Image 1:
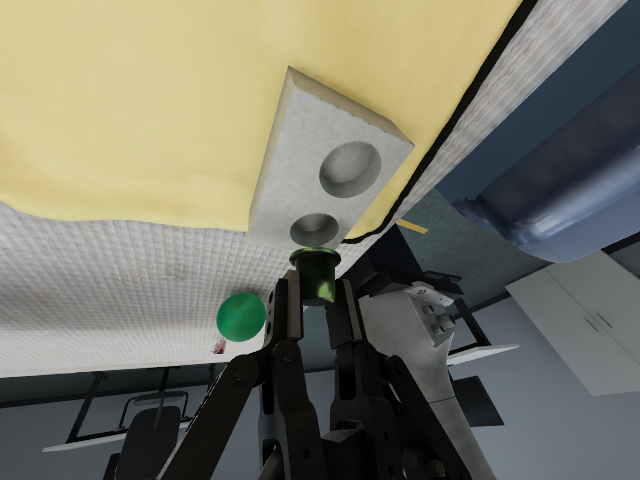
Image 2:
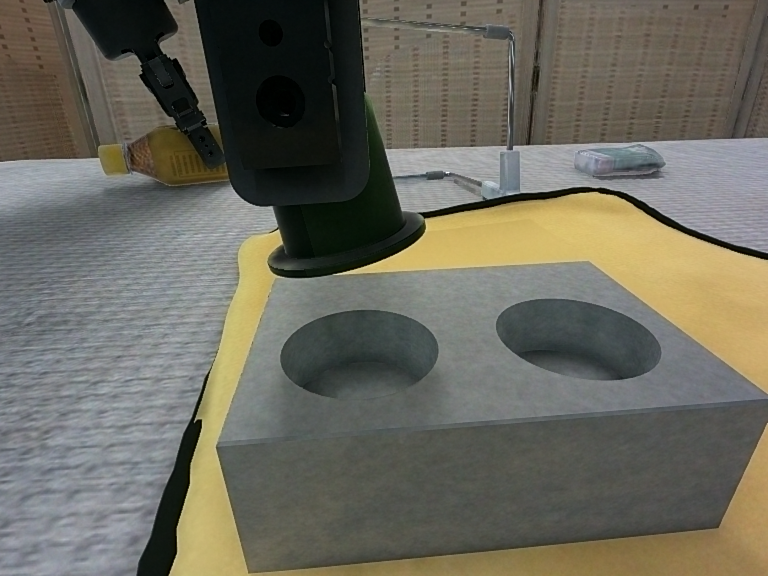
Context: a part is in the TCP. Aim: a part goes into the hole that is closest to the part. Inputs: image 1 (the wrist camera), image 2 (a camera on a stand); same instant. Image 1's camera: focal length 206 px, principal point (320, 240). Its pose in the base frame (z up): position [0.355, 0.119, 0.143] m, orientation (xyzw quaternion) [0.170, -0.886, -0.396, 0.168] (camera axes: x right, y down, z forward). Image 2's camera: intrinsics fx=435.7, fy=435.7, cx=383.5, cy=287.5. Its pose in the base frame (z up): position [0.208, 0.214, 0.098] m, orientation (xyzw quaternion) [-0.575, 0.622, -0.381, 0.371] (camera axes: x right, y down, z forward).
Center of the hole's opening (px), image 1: (314, 231)
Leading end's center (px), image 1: (315, 258)
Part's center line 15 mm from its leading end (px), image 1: (315, 280)
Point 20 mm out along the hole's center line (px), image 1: (318, 253)
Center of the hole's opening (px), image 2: (359, 347)
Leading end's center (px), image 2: (347, 245)
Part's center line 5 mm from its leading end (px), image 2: (341, 222)
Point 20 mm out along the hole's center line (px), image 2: (355, 268)
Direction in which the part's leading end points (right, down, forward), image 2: [0.23, 0.89, 0.38]
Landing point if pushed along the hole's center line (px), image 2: (354, 341)
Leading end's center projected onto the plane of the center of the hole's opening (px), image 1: (310, 232)
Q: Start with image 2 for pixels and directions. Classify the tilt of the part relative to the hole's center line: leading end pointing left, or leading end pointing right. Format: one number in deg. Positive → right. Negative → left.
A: +12
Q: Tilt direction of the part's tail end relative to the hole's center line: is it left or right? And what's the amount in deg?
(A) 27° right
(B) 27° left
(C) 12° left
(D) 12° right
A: C
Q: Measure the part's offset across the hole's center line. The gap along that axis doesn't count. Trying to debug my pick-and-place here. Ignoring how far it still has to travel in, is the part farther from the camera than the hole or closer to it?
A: Farther
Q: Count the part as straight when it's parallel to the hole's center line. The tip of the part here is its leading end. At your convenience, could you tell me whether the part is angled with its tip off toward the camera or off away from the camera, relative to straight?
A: Toward
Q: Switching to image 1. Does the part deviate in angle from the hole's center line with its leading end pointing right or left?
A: Right
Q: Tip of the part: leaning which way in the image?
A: Right
